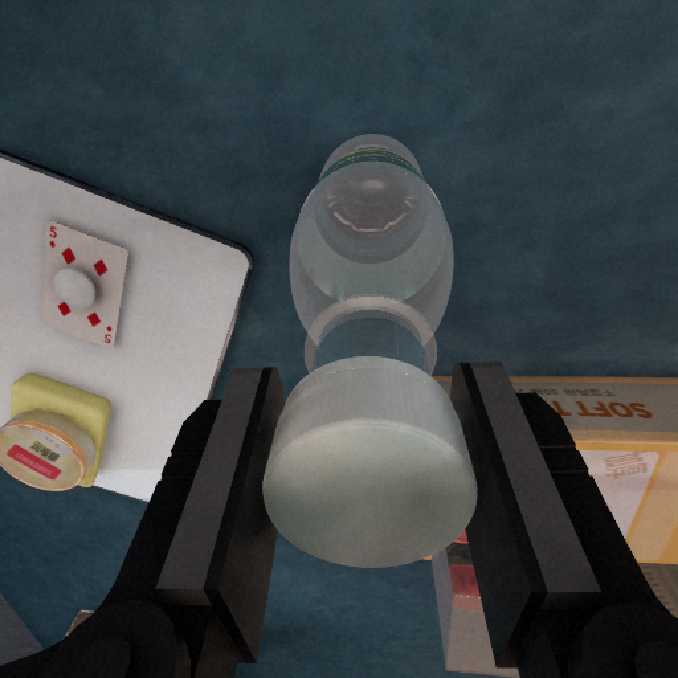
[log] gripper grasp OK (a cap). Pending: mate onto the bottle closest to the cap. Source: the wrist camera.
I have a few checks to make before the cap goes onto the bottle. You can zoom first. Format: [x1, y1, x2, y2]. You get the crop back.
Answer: [180, 320, 450, 590]
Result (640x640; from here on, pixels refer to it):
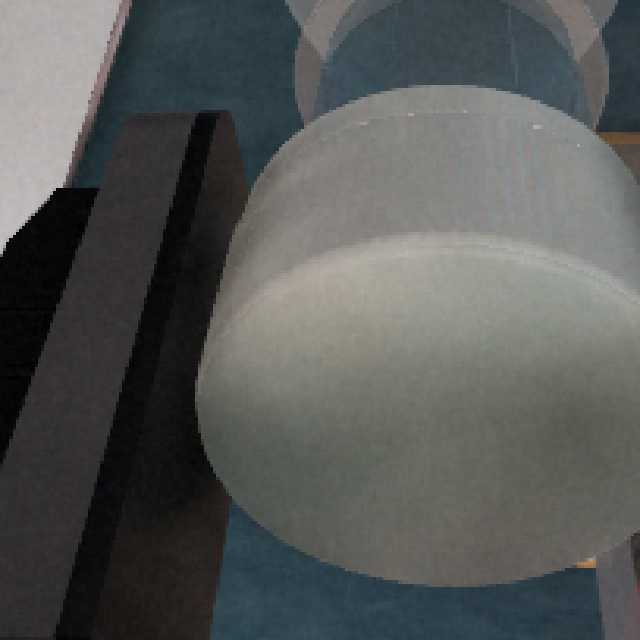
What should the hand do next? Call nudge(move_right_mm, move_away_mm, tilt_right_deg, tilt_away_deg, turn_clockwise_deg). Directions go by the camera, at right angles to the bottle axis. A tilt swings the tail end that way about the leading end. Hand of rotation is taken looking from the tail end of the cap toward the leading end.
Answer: nudge(0.4, 2.9, -1, 0, 0)
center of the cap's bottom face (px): (444, 255)
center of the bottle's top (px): (449, 193)
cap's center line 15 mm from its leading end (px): (446, 419)
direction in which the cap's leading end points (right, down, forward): [0.05, -0.50, 0.87]
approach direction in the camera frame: [0.06, -0.50, 0.86]
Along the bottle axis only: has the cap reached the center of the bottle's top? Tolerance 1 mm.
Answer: no
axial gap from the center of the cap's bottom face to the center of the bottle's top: 11.0 mm
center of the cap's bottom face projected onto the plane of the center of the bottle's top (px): (444, 166)
